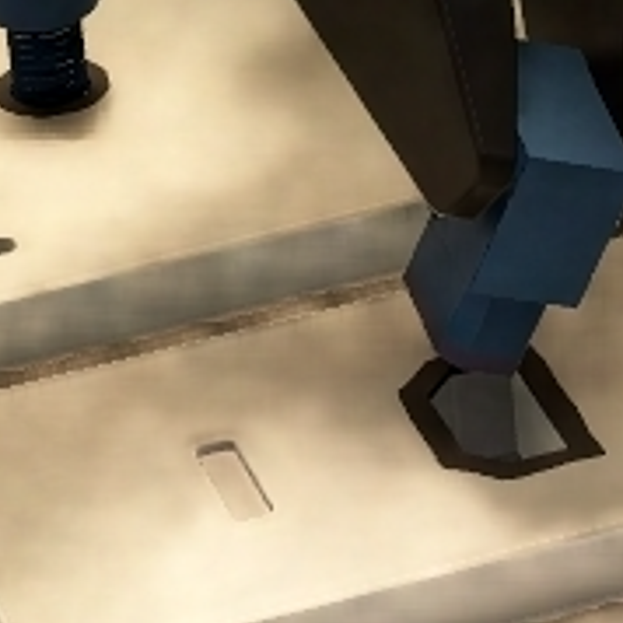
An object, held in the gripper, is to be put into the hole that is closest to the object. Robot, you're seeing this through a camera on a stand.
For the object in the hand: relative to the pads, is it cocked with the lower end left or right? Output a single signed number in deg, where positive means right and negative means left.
0
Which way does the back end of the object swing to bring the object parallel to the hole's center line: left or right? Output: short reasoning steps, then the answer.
Lower end at (454, 321)
20 mm back along its center line: (529, 158)
If it were straight, that would be at (440, 147)
The difference has a component of 87.6 px right
At about 10.36 px/mm, that's 87.6 / 10.36 = 8.5 mm
Its back end leans asin(8.5 / 20) = 25° that way, so its lower end points left
Answer: Left
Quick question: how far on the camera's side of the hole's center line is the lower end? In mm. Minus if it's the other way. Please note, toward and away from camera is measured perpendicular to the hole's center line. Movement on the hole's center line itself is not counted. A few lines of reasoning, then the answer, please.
Lower end at (454, 321), hole at (493, 411)
Gap along the axis ≈ 9.6 mm
Pushed straight in, it lands at (461, 402)
Its miss has a component of 12.1 px away from the camera
Scale that way ≈ 5.55 px/mm
Offset = 12.1 / 5.55 = 2.2 mm
Answer: -2.2
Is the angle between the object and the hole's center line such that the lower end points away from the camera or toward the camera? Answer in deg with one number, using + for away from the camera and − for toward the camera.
1
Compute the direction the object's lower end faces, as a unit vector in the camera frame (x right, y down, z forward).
[-0.34, 0.77, 0.54]
